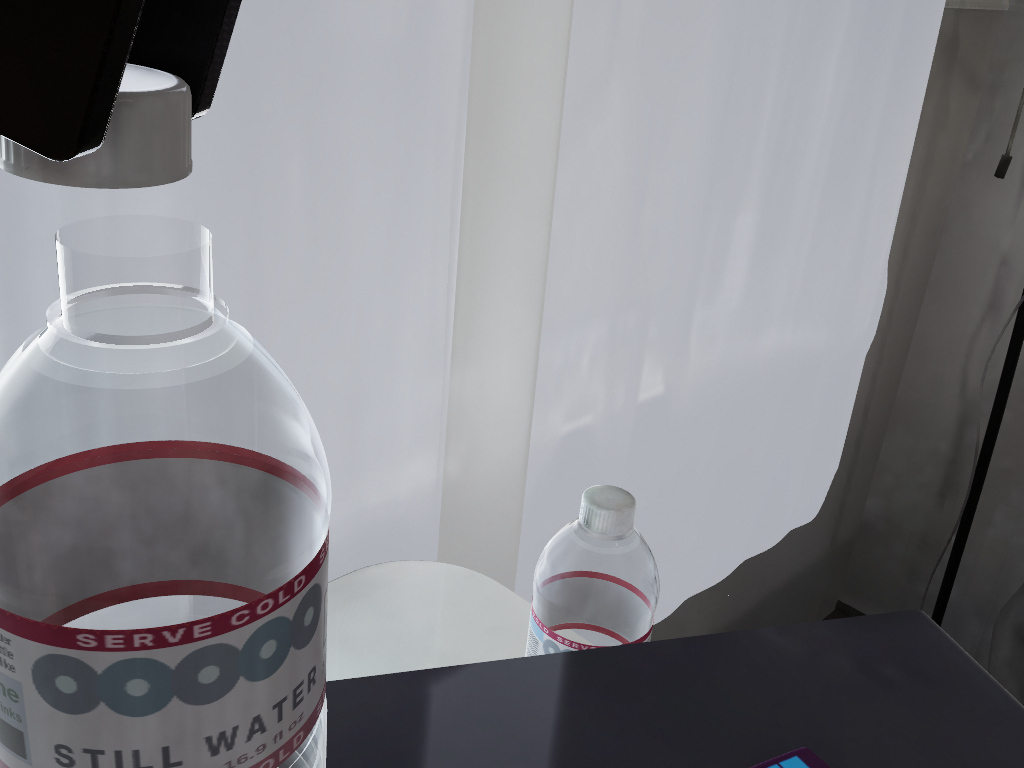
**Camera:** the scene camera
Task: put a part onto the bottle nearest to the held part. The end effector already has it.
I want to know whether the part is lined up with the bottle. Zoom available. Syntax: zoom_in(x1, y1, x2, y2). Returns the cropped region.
zoom_in(0, 60, 330, 390)
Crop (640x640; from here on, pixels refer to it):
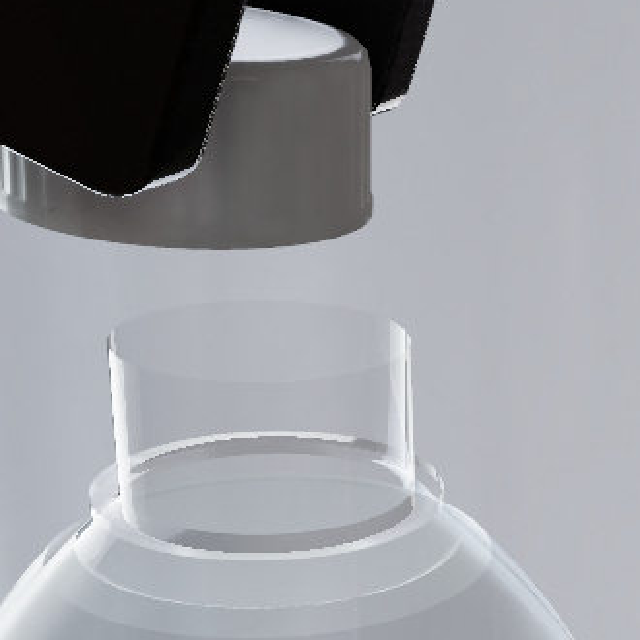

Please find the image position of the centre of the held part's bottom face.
[186, 199]

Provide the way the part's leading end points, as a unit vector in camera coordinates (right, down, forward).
[-0.14, 0.90, 0.42]

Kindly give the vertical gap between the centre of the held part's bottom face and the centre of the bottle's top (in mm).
25.8 mm

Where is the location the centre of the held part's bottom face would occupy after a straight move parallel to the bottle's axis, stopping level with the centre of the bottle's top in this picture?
[206, 510]

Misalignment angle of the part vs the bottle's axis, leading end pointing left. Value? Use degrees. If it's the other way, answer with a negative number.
2

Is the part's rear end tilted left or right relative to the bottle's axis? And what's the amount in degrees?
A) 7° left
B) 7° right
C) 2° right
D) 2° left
C

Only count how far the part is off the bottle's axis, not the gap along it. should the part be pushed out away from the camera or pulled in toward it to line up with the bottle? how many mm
pushed out away from the camera, 6.3 mm
